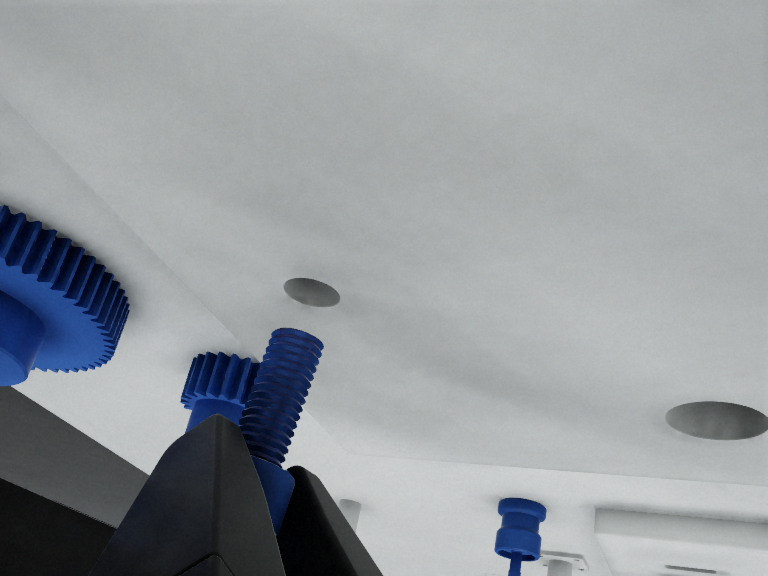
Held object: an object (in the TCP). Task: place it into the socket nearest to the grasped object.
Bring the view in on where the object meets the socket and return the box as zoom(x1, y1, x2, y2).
zoom(220, 210, 540, 530)
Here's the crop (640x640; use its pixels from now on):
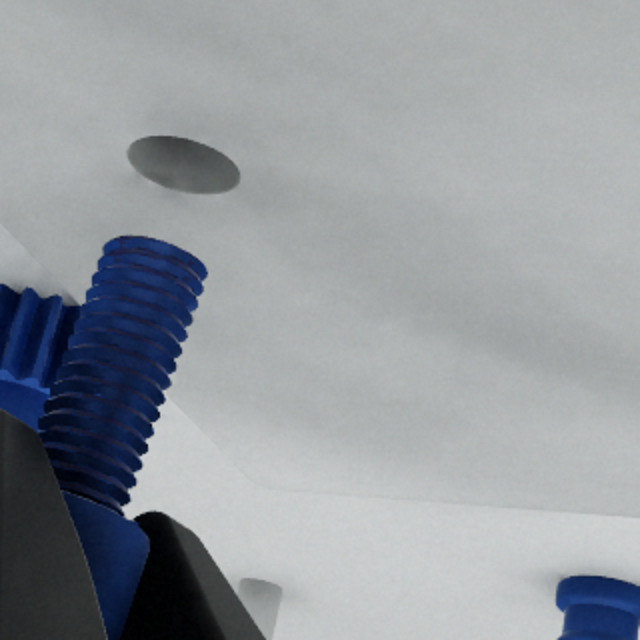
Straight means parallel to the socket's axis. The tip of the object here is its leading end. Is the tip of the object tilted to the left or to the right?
The tip is tilted to the right.
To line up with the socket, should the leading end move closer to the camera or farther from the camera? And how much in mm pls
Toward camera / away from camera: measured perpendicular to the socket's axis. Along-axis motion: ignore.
farther, 3 mm
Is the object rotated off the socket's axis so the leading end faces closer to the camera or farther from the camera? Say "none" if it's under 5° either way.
none
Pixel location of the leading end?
[156, 259]
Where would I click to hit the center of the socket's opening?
[183, 167]
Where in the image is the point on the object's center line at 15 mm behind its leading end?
[89, 444]
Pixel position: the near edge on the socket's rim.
[190, 141]
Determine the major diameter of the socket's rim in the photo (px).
114 px
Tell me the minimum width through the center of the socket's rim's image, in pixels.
51 px
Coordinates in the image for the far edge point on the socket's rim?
[176, 191]
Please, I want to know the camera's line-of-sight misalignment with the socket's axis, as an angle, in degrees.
63.2°
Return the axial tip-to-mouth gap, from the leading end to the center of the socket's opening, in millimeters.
10 mm
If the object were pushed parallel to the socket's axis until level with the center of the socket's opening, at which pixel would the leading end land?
[186, 150]
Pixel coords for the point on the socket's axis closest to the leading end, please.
[154, 275]
